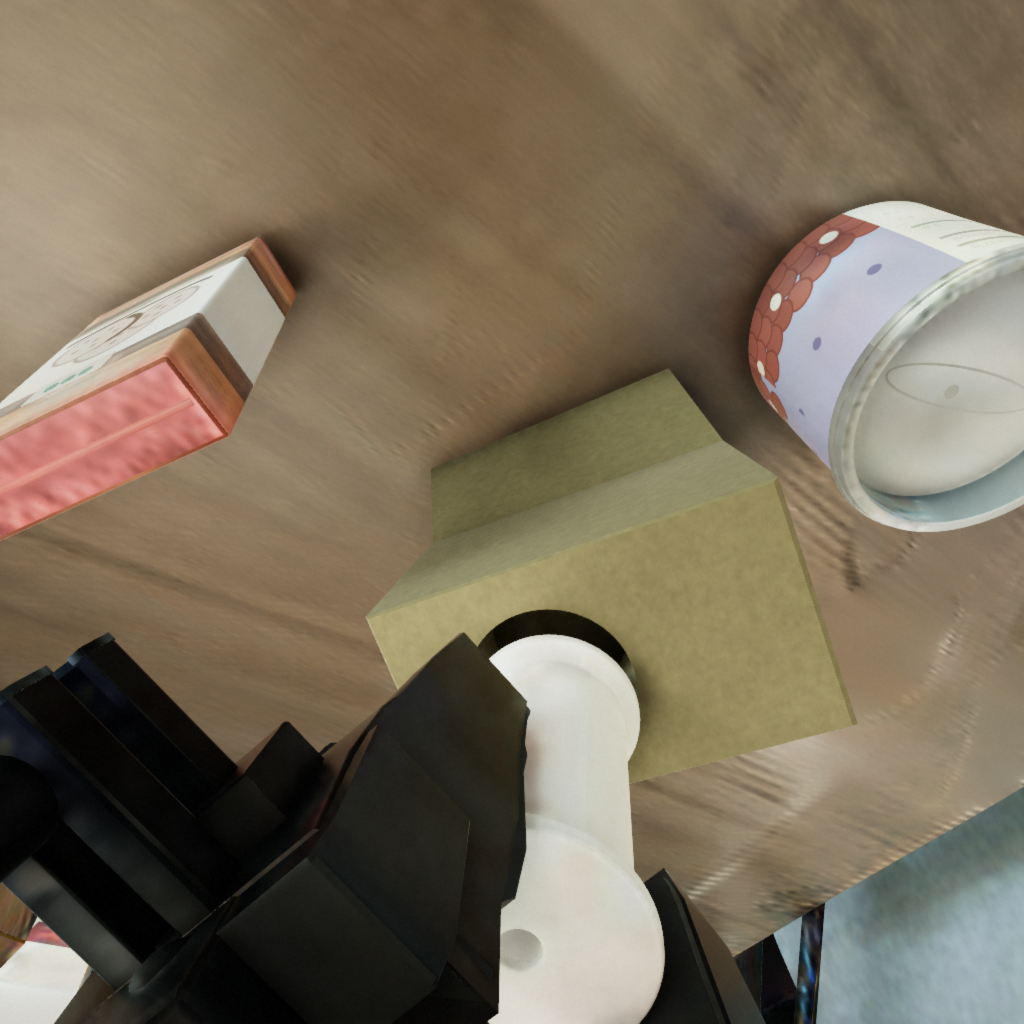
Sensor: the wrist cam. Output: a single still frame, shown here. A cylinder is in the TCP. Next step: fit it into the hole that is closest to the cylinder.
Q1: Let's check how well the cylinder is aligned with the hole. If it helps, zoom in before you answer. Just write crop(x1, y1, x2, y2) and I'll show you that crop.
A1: crop(370, 520, 850, 1000)
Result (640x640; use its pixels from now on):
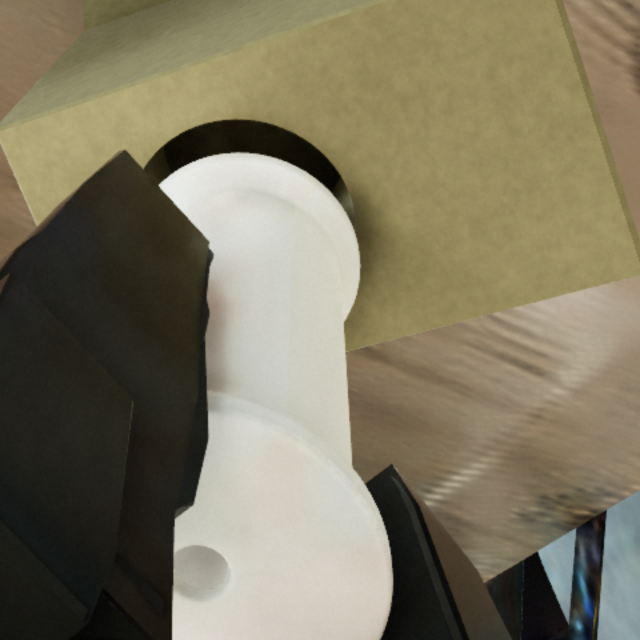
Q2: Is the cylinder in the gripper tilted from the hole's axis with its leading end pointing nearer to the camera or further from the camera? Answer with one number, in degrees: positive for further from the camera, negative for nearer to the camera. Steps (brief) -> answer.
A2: Leading end at (244, 258)
30 mm back along its center line: (222, 408)
If it were straight, that would be at (223, 408)
The difference has a component of 0.4 px further from the camera
At about 8.58 px/mm, that's 0.4 / 8.58 = 0.0 mm
Its back end leans asin(0.0 / 30) = 0° that way
Final answer: 0
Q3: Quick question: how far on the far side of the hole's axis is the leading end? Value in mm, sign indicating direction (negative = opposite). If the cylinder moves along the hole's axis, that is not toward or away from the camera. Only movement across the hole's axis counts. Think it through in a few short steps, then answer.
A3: Leading end at (244, 258), hole at (241, 226)
Gap along the axis ≈ 3.2 mm
Pushed straight in, it lands at (245, 246)
Its miss has a component of 18.5 px further from the camera
Scale that way ≈ 6.68 px/mm
Offset = 18.5 / 6.68 = 2.8 mm
Final answer: 2.8
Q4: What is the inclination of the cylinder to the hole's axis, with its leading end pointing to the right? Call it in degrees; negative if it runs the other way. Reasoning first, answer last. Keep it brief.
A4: Leading end at (244, 258)
30 mm back along its center line: (222, 408)
If it were straight, that would be at (223, 408)
The difference has a component of 0.5 px to the left
At about 9.96 px/mm, that's 0.5 / 9.96 = 0.1 mm
Its back end leans asin(0.1 / 30) = 0° that way
Final answer: 0
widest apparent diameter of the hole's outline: 228 px
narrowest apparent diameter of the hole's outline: 206 px
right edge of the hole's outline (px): (354, 246)
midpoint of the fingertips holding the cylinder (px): (215, 408)
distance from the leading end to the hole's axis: 3.0 mm
